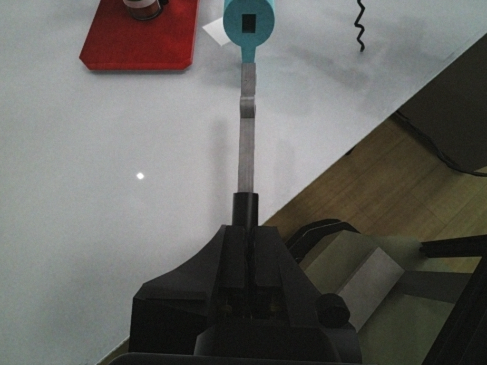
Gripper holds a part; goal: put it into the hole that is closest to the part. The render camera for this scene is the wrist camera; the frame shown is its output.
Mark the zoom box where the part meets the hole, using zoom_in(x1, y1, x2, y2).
zoom_in(180, 0, 320, 140)
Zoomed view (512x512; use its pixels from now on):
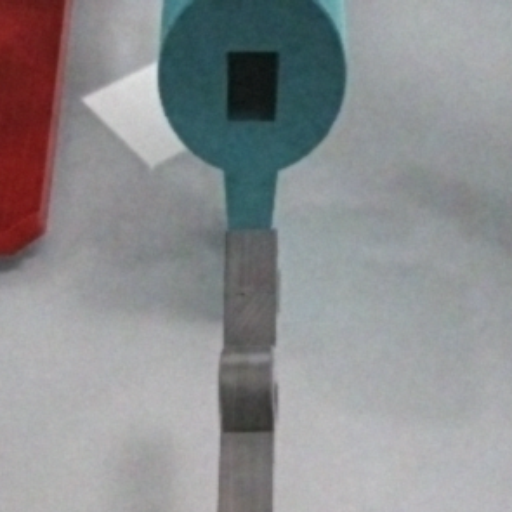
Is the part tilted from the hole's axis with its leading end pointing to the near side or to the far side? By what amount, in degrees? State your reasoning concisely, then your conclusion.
If it were straight, the part would be seen about 41° from end-on
It's seen about 50° from end-on
Its tail end leans 50 - 41 = 9° to the far side, so its leading end points to the near side
Answer: 9 deg to the near side
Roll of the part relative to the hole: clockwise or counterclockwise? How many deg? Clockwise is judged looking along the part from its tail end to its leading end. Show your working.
Across its leading end, its midline runs from (229, 253) to (279, 251)
Matched to the hole, that would run from (229, 252) to (279, 253)
So it's rolled about 6° counterclockwise
Answer: 6 deg counterclockwise
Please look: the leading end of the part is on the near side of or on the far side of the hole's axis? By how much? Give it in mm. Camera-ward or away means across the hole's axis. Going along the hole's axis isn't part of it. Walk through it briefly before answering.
Leading end at (254, 252), hole at (251, 87)
Gap along the axis ≈ 40.9 mm
Pushed straight in, it lands at (255, 114)
Its miss has a component of 27.1 px to the far side
Scale that way ≈ 4.76 px/mm
Offset = 27.1 / 4.76 = 5.7 mm
Answer: 5.7 mm to the far side
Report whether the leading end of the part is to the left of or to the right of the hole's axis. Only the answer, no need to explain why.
right
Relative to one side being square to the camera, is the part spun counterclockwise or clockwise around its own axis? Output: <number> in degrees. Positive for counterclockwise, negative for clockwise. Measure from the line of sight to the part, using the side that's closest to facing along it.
6
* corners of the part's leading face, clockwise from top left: (226, 229), (277, 226), (280, 273), (233, 276)
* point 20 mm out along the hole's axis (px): (251, 153)
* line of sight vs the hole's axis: 33 deg
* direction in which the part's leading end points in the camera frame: [0.03, -0.98, 0.21]
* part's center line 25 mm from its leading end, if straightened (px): (253, 350)
